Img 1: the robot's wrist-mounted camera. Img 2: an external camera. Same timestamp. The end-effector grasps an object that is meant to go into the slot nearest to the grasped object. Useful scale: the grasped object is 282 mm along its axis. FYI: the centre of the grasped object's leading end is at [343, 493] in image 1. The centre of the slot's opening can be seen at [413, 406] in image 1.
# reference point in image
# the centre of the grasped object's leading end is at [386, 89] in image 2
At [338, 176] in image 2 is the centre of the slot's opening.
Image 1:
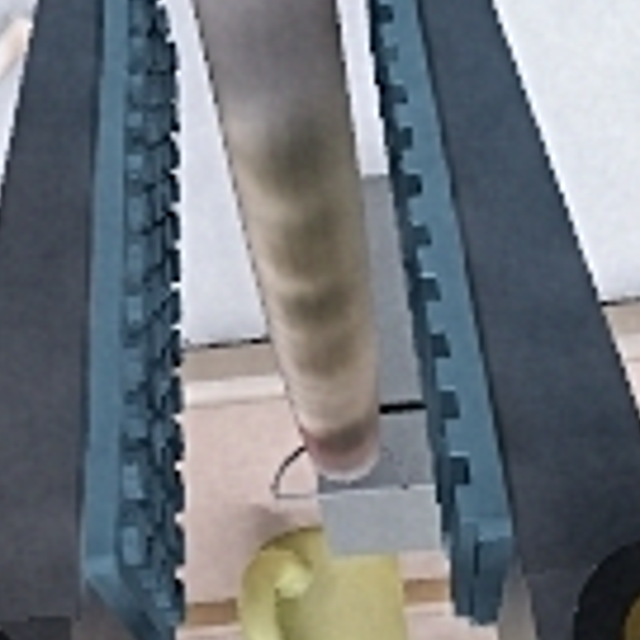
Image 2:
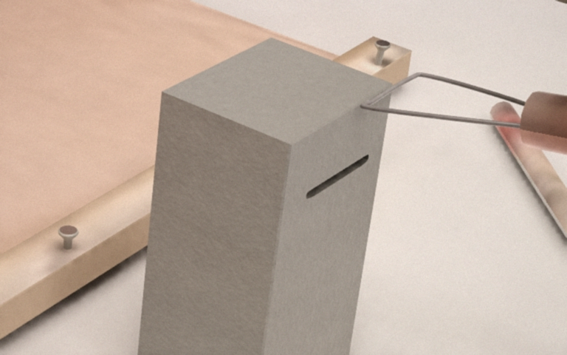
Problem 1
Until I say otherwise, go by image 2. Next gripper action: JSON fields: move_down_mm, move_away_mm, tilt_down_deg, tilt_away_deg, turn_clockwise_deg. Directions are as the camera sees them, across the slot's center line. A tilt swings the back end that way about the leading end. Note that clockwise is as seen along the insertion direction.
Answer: {"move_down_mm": 31.0, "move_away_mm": -6.5, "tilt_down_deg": 9, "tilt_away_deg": 6, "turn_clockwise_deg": 0}
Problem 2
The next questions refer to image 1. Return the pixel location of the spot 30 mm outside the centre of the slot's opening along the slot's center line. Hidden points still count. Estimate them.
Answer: [410, 353]
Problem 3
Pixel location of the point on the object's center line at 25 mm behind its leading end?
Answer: [339, 471]
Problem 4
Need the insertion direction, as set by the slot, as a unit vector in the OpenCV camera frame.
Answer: [0.10, 0.65, 0.75]
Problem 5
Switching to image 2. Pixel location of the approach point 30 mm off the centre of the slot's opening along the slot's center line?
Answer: [420, 211]
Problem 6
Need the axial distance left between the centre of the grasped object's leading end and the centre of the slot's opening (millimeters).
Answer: 1
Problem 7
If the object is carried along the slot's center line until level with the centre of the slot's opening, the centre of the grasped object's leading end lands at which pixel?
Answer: [382, 88]
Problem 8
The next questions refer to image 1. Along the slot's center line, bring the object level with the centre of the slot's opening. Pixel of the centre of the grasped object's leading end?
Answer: [344, 495]
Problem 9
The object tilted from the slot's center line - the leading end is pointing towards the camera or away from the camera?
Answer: Away
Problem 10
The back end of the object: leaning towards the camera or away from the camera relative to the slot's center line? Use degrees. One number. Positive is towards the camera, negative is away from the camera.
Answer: +10.9
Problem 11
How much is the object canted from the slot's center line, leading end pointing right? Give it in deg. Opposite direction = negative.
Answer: -0.5
